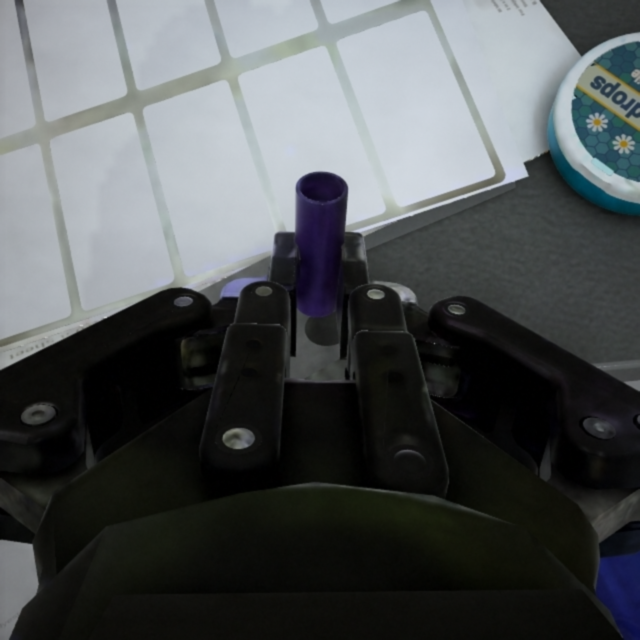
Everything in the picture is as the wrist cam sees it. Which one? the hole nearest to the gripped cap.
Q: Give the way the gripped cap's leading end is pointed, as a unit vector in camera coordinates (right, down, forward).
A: [-0.03, 0.64, 0.76]

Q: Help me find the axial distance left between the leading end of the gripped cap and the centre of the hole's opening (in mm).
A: 18.1

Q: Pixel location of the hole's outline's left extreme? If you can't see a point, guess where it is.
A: (304, 331)

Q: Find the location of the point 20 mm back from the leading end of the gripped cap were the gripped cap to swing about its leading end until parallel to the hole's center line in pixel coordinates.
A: (306, 256)

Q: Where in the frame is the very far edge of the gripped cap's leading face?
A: (313, 284)

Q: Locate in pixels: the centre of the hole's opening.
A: (328, 326)

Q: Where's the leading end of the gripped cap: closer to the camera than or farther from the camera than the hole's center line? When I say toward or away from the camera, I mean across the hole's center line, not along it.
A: Closer

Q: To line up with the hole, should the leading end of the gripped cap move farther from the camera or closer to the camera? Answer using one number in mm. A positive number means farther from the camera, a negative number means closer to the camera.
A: 3.6

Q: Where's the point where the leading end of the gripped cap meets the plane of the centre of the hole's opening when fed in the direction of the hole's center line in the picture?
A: (324, 335)

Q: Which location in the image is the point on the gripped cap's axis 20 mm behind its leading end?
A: (318, 255)

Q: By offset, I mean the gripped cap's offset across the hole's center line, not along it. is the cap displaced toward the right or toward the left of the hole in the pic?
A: toward the left

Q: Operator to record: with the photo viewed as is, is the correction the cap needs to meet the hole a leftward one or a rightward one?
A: Rightward

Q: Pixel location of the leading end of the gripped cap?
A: (316, 300)

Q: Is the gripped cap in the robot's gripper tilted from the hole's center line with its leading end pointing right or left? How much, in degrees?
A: 10° left

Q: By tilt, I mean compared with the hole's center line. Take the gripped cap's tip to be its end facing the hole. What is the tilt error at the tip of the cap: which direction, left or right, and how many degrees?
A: Left, 10°
